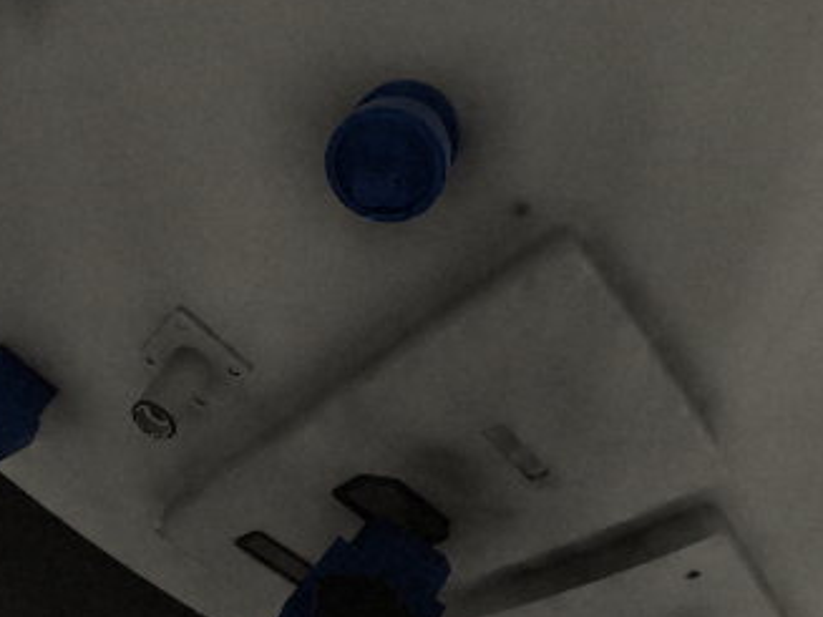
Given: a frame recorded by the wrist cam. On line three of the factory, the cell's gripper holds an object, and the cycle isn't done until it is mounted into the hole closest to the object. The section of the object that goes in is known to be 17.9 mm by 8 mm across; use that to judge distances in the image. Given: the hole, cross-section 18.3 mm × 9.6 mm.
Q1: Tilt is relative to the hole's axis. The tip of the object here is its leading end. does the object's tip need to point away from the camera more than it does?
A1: no

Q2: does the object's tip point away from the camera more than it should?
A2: yes

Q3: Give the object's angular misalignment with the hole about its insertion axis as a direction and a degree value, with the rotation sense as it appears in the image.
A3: anticlockwise 25 deg

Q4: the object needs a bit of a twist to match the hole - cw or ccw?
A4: cw

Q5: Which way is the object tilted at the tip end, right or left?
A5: Right

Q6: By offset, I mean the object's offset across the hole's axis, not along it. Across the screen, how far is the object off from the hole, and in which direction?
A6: 3 mm to the right

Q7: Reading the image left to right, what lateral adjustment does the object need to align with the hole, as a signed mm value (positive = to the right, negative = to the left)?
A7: -3 mm

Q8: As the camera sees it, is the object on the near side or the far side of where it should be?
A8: the far side

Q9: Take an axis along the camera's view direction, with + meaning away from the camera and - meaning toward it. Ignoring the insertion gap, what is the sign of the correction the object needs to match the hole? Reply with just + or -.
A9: -
